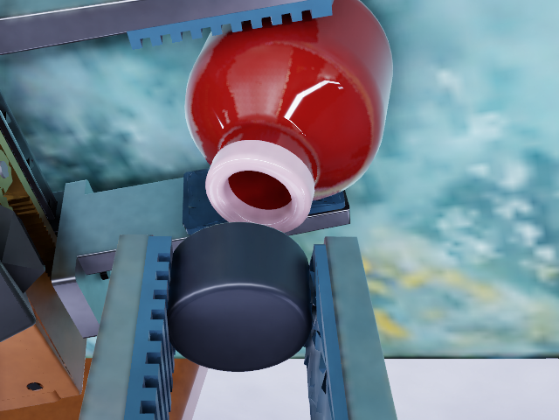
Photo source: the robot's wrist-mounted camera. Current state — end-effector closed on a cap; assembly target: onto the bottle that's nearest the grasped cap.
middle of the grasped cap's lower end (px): (239, 271)
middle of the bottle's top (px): (255, 199)
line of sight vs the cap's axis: 48 deg
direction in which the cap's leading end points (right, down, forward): [-0.04, -0.68, 0.73]
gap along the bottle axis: 17 mm
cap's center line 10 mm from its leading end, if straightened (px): (225, 315)
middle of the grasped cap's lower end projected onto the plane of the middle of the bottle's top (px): (260, 206)
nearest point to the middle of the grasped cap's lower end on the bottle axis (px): (234, 264)
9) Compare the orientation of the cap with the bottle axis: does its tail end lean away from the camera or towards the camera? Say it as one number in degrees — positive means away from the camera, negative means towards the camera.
-7
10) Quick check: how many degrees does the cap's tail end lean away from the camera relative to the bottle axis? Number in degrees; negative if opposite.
-7
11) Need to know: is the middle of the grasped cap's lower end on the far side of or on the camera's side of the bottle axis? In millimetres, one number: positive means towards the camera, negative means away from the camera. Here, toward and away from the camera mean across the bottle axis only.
-2
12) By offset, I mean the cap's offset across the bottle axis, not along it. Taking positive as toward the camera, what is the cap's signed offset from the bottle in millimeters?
-2 mm
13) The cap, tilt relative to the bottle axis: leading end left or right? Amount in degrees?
13 deg left
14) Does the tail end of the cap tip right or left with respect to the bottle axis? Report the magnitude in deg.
13 deg right
